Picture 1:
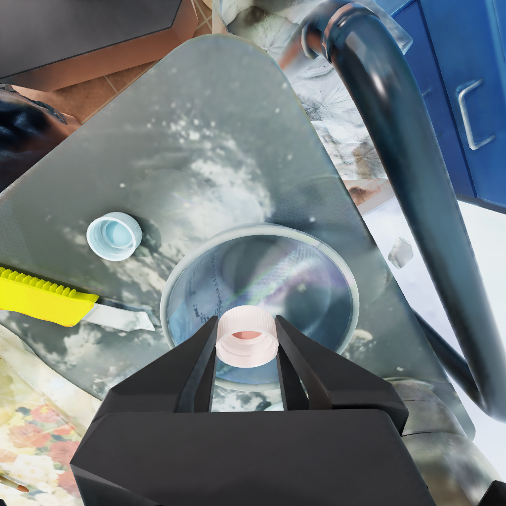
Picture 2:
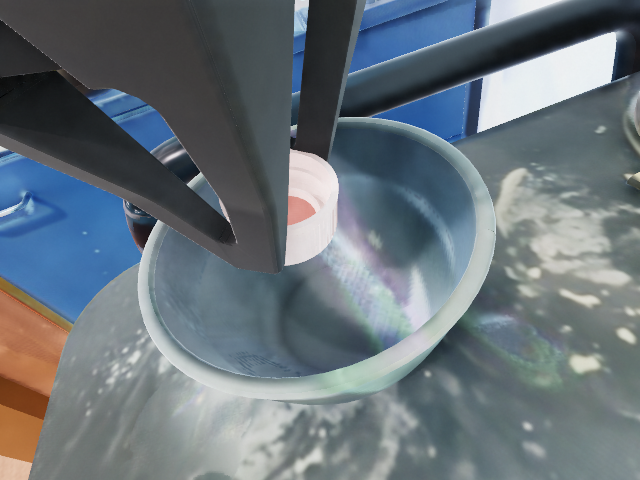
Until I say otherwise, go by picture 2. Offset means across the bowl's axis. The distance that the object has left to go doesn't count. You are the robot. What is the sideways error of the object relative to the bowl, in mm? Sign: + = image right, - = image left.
-6.1 mm

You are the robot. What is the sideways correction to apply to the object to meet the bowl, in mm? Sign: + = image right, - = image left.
+6.1 mm

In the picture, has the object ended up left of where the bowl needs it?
Yes

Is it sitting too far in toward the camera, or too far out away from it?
Too far in toward the camera

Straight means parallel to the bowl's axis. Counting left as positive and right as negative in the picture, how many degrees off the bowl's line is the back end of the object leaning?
-9°

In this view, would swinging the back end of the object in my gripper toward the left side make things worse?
No

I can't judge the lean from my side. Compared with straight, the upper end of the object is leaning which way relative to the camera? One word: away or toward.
toward

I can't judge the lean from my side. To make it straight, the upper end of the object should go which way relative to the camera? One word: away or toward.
away
